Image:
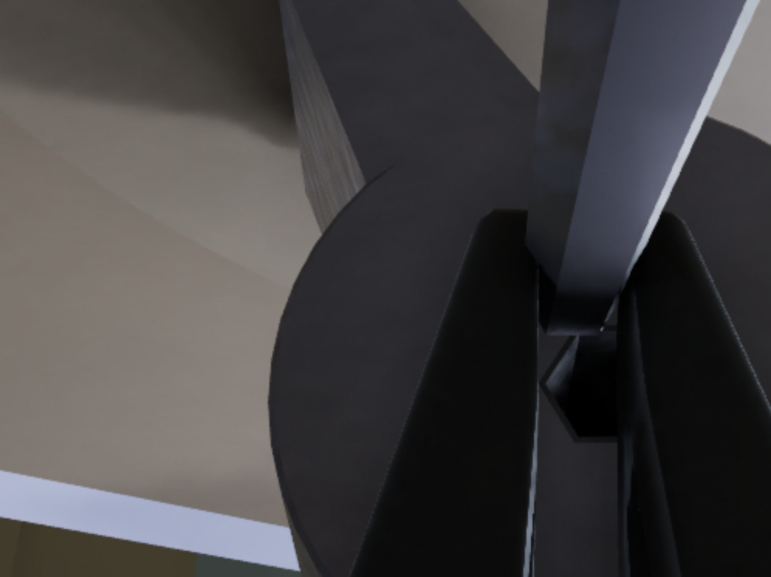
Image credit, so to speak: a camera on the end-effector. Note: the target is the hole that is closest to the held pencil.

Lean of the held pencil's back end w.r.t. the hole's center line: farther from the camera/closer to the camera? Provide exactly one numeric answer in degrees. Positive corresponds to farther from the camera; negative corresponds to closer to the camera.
-15.8
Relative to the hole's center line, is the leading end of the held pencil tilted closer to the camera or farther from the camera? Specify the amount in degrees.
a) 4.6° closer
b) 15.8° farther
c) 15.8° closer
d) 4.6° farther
b
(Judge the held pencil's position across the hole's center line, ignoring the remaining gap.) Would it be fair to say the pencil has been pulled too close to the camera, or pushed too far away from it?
pulled
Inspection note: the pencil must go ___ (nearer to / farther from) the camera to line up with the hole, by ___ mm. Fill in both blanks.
Farther from, 5.6 mm
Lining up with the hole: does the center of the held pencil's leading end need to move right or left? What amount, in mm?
right, 4.4 mm
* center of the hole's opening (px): (613, 382)
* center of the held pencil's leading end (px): (572, 291)
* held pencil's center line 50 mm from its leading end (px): (628, 92)
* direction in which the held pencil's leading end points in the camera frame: [-0.11, 0.20, 0.97]
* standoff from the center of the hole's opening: 27.8 mm
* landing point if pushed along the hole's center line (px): (548, 434)
